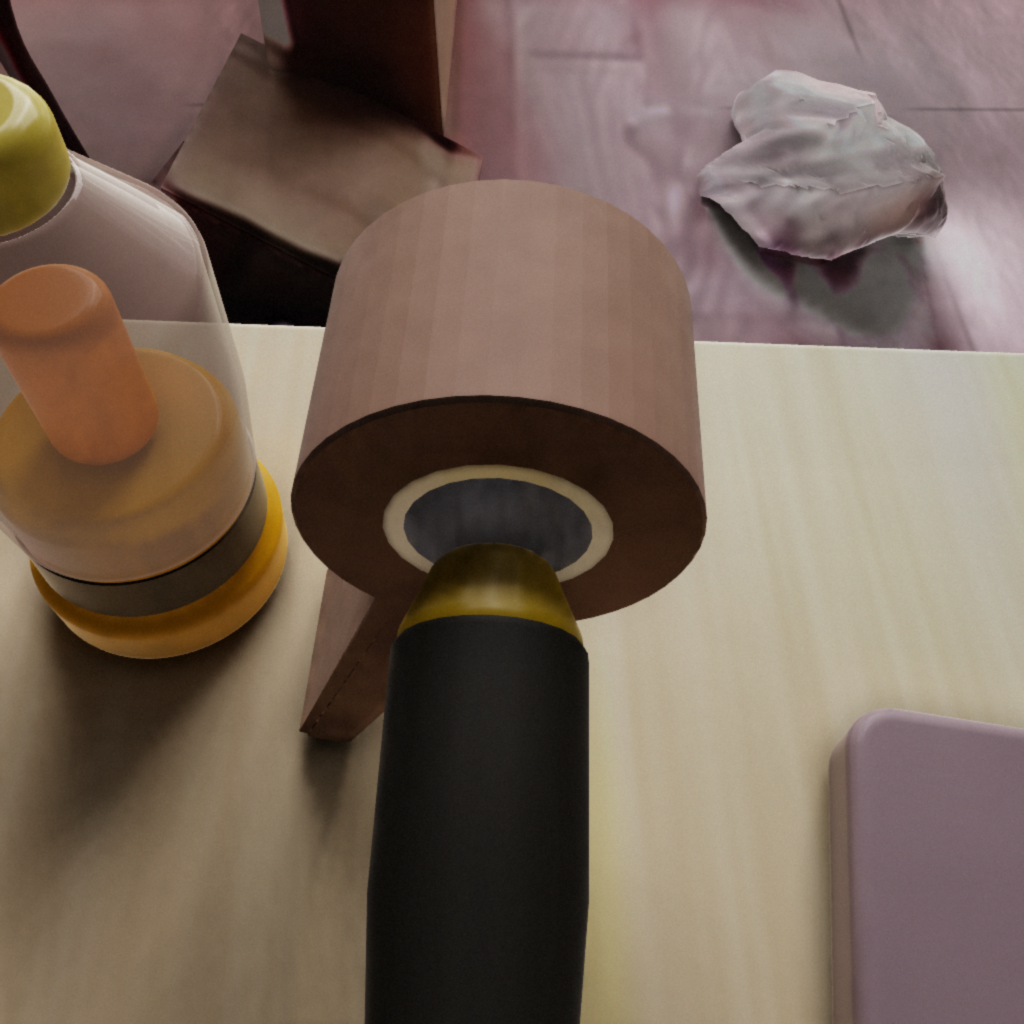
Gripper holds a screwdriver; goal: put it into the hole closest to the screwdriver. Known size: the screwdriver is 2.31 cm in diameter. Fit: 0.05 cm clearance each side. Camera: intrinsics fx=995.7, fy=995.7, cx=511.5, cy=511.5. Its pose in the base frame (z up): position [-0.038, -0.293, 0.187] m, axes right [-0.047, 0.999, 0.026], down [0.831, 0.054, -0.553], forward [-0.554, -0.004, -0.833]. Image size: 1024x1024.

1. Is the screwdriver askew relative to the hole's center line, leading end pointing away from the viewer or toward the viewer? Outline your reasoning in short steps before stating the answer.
If it were straight, the screwdriver would be seen about 59° from end-on
It's seen about 66° from end-on
Its back end leans 66 - 59 = 7° away from the viewer, so its leading end points toward the viewer
Final answer: toward
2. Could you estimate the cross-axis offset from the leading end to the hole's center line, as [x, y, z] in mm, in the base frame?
[0.0, 0.2, -2.9]
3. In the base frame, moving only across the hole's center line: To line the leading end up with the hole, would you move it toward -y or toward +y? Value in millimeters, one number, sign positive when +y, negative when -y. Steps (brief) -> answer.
Move to the right ≈ 0.3 mm, along [0.00, 1.00, -0.02]
Move away from the viewer ≈ 2.9 mm, along [0.00, -0.02, -1.00]
y: 0.3 × 1.0 + 2.9 × -0.02 = 0.2 mm
Final answer: 0.2
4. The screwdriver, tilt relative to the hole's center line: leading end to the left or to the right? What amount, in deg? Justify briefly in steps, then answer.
Leading end at [494, 556]
30 mm back along its center line: [482, 807]
If it were straight, that would be at [478, 799]
The difference has a component of 4.6 px to the right
At about 9.33 px/mm, that's 4.6 / 9.33 = 0.5 mm
Its back end leans asin(0.5 / 30) = 1° that way, so its leading end points to the left
Final answer: left, 1°
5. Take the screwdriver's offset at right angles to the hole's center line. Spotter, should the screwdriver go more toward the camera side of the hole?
No
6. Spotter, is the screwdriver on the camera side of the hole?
Yes
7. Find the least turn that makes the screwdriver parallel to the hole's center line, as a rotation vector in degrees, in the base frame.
[0, -7, -1]
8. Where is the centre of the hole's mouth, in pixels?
[497, 533]
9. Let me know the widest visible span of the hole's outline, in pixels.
189 px
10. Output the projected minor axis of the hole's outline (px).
102 px
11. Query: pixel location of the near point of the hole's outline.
[501, 478]
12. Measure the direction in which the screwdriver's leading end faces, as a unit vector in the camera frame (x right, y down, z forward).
[0.04, -0.89, 0.45]
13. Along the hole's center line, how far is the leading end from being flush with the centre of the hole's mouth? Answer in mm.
5.3 mm
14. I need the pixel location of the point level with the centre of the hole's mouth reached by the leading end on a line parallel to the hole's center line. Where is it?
[496, 520]
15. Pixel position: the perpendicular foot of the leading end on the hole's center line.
[495, 568]
